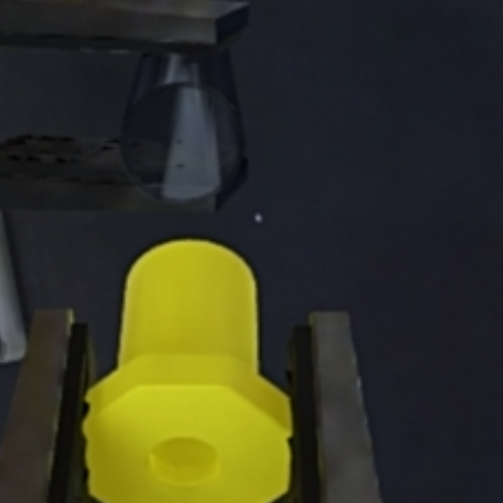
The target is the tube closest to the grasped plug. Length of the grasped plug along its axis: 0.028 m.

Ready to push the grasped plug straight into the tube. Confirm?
Not yet. Tilt the grasped plug's back end 24° toward the top of the picture, pivoting on its leading end. Shift the grasped plug 1.2 mm to the left and 10.3 mm toward the top of the picture. Then guide it straight in.
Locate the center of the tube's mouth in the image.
x=182, y=144
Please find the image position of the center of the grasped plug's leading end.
x=191, y=287
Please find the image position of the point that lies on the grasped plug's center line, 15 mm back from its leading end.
x=187, y=374
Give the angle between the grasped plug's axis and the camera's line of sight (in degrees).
42
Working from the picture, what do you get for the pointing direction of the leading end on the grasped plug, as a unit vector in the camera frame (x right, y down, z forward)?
[0.00, -0.62, 0.79]
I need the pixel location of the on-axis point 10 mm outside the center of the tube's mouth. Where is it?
x=181, y=158
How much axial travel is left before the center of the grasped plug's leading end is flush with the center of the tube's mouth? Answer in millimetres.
Unclear from nearly end-on: probably 30 to 52 mm. A look from the side would help.
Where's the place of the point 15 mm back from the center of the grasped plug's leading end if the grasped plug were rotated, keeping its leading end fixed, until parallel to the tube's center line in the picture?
x=191, y=327
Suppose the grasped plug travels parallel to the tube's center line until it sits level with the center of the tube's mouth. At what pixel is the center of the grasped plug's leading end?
x=191, y=210
